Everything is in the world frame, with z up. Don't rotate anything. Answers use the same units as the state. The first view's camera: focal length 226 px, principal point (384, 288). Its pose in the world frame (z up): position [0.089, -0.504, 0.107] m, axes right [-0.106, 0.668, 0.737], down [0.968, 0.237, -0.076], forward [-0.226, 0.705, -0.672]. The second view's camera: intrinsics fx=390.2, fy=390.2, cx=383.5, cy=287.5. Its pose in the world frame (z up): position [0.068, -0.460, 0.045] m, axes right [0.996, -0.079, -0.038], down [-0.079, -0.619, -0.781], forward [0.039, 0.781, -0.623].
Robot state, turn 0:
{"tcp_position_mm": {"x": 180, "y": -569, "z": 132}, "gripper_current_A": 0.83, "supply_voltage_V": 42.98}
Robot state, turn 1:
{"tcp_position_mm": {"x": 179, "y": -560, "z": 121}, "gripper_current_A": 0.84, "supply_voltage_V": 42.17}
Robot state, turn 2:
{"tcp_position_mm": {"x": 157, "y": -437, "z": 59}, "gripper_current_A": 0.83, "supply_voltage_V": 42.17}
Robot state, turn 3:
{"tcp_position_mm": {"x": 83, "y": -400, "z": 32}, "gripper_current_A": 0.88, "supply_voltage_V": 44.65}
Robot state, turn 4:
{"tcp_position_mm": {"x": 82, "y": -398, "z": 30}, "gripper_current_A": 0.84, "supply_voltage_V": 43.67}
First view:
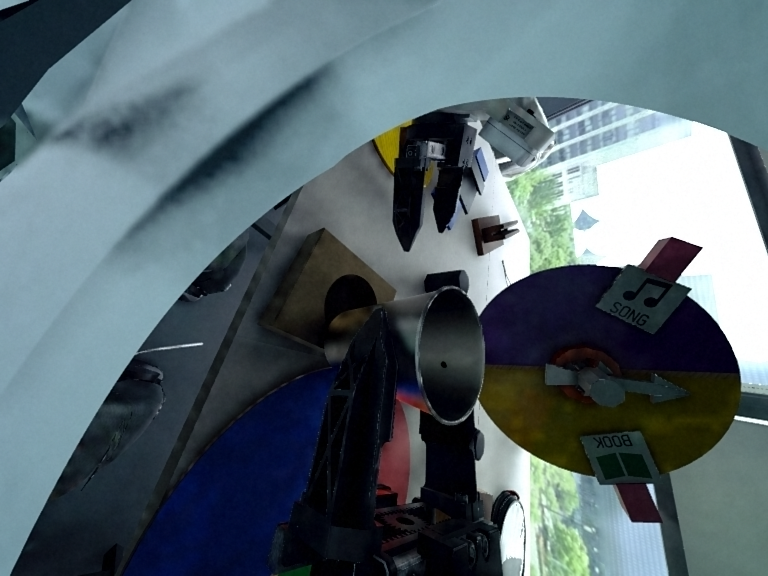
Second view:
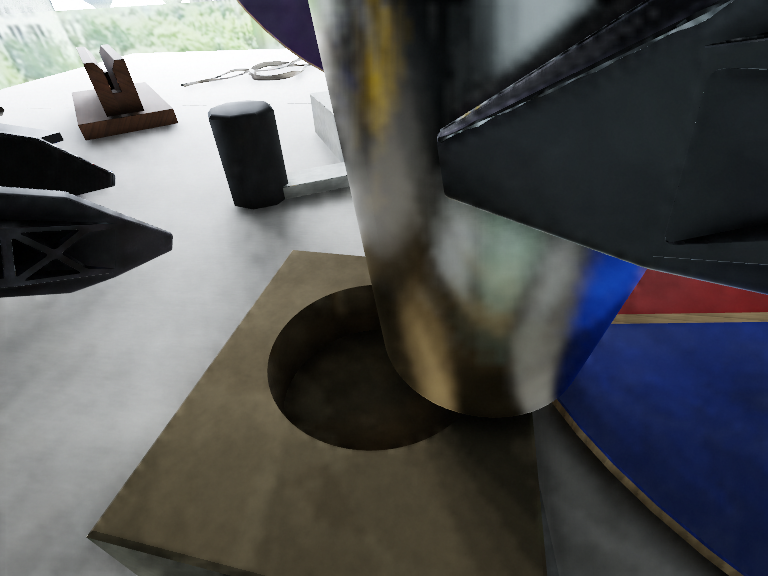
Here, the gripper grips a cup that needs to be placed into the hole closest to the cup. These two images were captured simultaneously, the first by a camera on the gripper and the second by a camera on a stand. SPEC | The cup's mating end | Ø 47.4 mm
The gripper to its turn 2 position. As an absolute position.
{"x": 157, "y": -437, "z": 59}
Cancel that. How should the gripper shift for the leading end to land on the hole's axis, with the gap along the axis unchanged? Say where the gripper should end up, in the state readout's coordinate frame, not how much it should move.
{"x": 57, "y": -398, "z": 30}
